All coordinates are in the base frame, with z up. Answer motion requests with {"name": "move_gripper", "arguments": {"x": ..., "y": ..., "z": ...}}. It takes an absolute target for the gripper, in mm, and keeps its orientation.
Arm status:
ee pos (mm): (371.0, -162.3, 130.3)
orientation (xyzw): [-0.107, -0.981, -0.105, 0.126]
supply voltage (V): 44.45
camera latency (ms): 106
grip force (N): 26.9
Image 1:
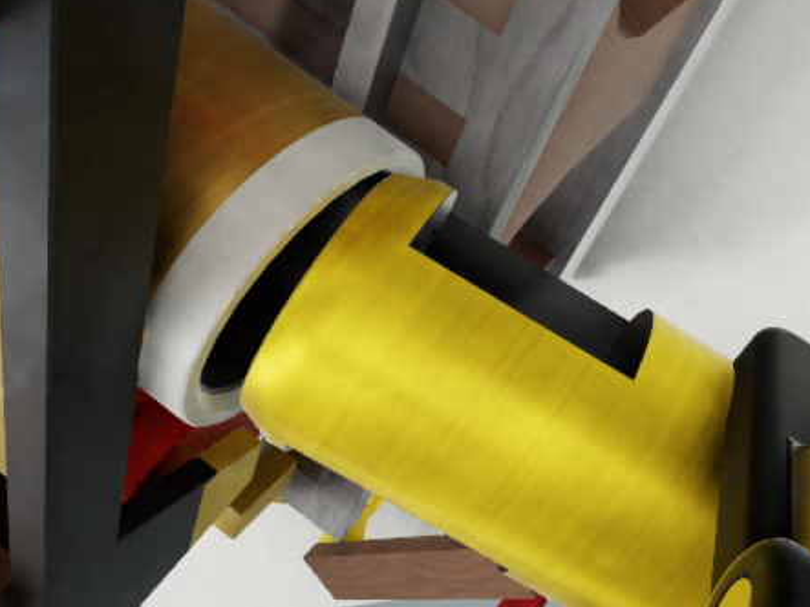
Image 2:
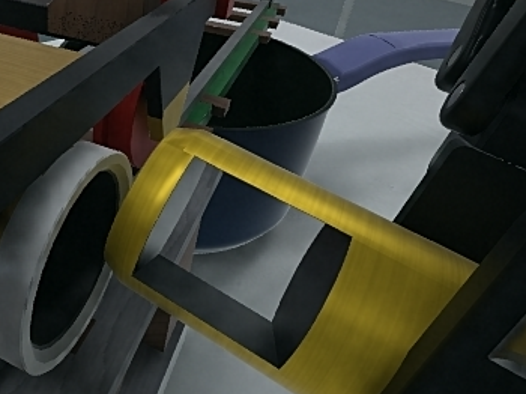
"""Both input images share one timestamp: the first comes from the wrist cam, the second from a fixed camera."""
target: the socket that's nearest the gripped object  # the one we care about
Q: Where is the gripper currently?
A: (371.0, -162.3, 130.3)
